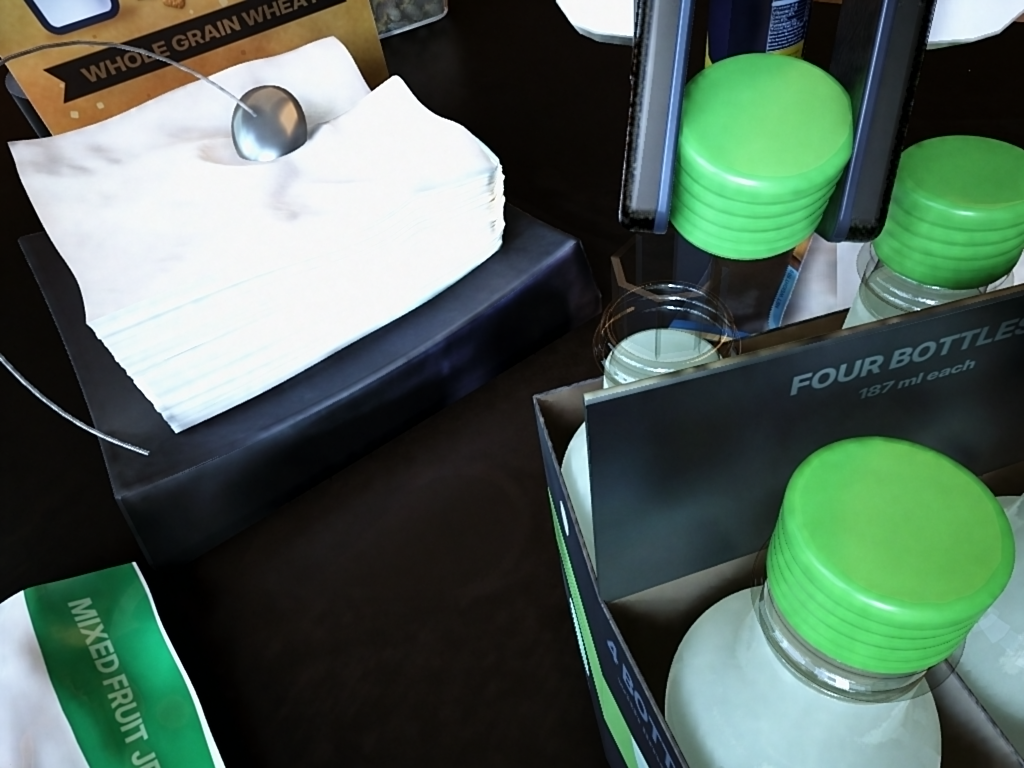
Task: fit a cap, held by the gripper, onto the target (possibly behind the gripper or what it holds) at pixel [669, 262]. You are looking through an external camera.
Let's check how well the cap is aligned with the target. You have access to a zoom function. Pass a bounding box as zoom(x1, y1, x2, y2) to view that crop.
zoom(500, 0, 870, 370)
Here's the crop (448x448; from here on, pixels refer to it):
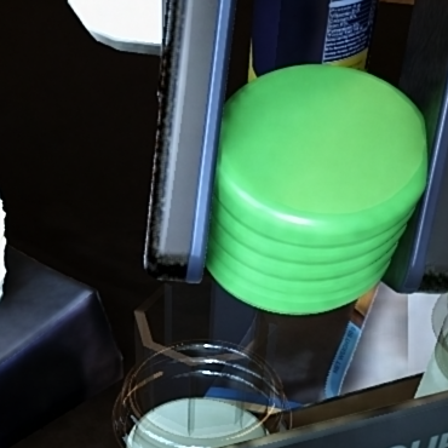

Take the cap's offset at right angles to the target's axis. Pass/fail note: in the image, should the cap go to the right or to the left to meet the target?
To the left

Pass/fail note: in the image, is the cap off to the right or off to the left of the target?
Off to the right

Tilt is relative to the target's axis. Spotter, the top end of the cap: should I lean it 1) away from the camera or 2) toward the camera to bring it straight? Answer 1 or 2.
1

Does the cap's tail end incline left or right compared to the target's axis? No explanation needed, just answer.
Right

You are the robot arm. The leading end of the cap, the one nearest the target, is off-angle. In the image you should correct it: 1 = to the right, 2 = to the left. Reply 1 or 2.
1

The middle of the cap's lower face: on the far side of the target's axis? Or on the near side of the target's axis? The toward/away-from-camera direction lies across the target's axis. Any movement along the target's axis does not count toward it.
Far side

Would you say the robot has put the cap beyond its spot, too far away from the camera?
Yes

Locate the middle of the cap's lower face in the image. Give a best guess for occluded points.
(291, 237)

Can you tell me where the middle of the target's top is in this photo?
(204, 318)

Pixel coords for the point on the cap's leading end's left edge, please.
(193, 229)

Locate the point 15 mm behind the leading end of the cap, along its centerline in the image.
(317, 154)

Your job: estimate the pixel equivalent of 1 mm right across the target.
7.1

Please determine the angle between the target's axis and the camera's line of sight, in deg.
51°

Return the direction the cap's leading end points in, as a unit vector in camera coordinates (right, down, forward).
[0.08, 0.42, 0.91]

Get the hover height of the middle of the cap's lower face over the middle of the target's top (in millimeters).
12.0 mm

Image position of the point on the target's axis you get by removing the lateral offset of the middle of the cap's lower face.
(208, 247)

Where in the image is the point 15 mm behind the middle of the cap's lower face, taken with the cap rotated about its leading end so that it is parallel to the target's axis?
(305, 130)

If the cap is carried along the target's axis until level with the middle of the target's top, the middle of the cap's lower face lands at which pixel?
(281, 309)
